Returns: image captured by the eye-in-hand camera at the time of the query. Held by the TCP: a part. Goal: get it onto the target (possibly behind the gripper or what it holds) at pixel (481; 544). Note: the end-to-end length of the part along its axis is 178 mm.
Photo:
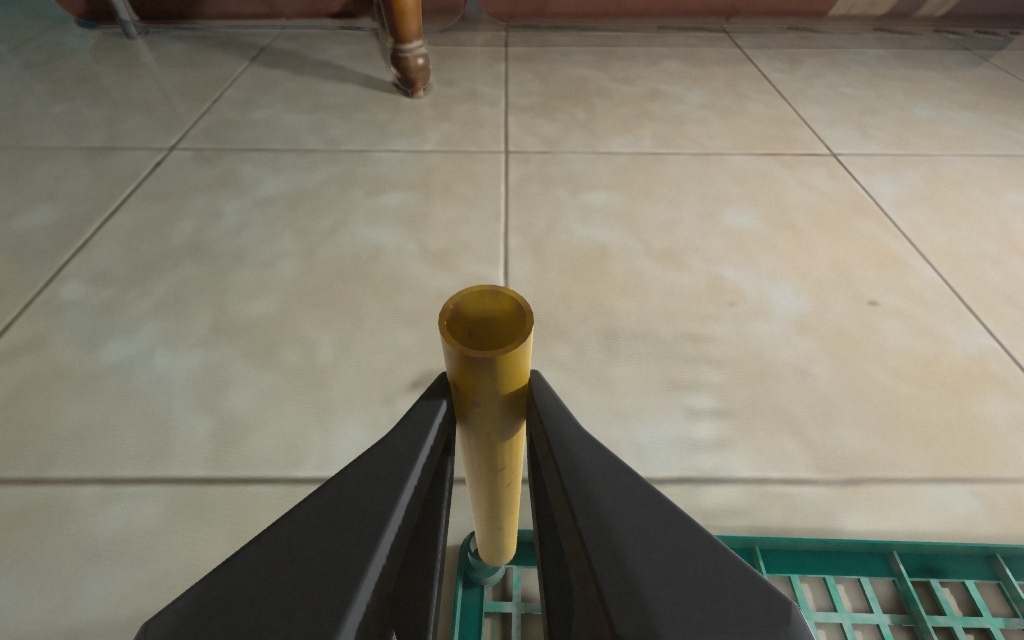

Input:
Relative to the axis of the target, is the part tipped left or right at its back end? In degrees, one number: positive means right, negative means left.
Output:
0
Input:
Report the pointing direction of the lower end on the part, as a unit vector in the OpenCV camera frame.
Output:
[-0.01, 0.64, 0.76]
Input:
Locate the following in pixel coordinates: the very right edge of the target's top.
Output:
(497, 544)
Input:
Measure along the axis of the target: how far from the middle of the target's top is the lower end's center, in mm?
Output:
Unclear from nearly end-on: roughly 0 to 10 mm. A side view would help.
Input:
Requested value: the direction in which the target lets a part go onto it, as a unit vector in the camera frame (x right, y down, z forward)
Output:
[-0.01, 0.64, 0.77]
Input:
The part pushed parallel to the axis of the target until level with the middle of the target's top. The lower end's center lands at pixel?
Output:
(497, 546)
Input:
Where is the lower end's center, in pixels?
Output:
(496, 545)
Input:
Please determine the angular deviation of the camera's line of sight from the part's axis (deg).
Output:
14
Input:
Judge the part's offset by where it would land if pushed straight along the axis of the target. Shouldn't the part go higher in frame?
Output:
Yes
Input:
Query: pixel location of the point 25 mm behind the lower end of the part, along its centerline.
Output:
(496, 531)
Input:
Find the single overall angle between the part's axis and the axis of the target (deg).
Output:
0
